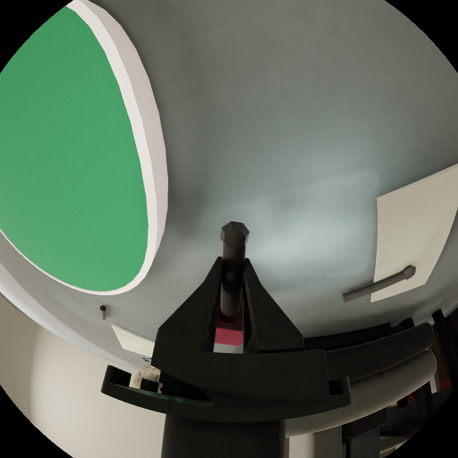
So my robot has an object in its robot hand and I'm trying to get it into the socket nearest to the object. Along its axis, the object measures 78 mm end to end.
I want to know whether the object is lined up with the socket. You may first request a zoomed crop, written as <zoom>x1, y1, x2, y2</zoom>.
<zoom>190, 230, 310, 350</zoom>
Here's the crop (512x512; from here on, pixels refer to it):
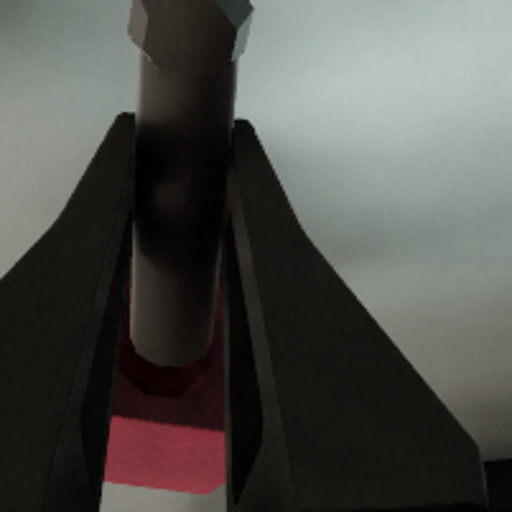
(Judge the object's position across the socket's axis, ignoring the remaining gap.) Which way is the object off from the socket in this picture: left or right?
left
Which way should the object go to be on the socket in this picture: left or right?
right
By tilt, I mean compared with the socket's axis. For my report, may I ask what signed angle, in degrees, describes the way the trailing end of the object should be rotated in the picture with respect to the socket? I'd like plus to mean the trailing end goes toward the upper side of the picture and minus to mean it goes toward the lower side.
-20°
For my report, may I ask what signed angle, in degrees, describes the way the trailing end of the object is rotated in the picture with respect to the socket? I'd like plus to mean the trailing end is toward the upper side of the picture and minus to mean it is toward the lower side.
+20°
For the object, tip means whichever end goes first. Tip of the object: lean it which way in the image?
Left
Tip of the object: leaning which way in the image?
Right
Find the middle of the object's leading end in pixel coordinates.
(171,338)
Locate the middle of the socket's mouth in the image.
(164,353)
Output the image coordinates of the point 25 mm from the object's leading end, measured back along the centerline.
(178,242)
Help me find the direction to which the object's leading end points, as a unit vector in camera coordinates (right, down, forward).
[-0.05, 0.93, 0.37]
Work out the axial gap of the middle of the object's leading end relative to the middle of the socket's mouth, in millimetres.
8.4
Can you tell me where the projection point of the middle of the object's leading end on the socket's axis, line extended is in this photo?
(175,337)
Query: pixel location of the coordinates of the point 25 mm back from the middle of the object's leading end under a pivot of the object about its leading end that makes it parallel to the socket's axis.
(212,281)
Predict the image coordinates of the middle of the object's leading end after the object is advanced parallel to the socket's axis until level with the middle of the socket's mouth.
(159,354)
